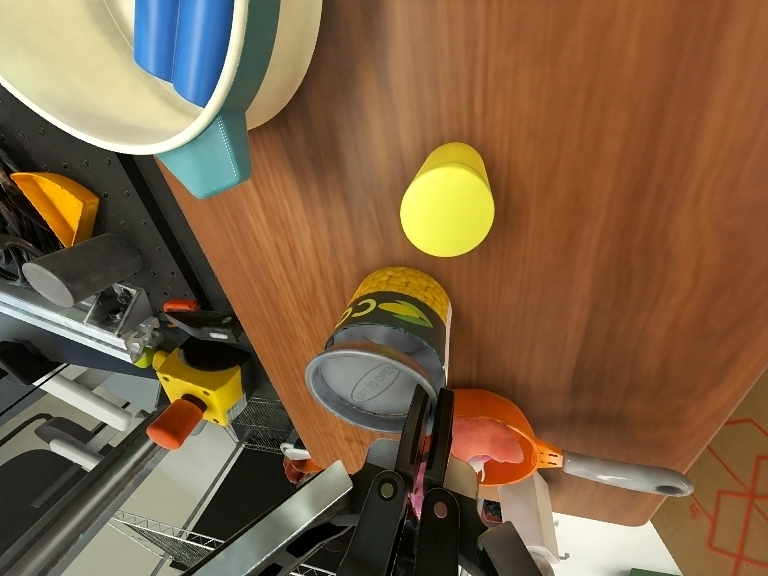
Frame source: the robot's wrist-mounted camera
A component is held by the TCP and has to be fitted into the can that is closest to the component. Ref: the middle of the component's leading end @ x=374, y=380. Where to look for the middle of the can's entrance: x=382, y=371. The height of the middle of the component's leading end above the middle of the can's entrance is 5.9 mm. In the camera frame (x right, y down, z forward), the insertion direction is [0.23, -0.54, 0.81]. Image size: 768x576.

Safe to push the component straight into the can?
No. Swing the component's back end 6° to the near side, pivoting on its leading end. Move the component 2.5 mm right and 1.1 mm to the near side. Then guide it straight in.

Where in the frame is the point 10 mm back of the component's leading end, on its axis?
x=369, y=399

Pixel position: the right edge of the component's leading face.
x=432, y=399

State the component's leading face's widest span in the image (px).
122

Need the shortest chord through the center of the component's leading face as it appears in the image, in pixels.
66

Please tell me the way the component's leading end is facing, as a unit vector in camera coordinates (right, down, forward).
[0.23, -0.62, 0.75]

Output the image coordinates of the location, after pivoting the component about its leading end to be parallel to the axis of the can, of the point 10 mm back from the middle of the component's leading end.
x=369, y=397

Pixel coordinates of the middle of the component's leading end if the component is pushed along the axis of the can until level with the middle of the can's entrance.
x=377, y=371
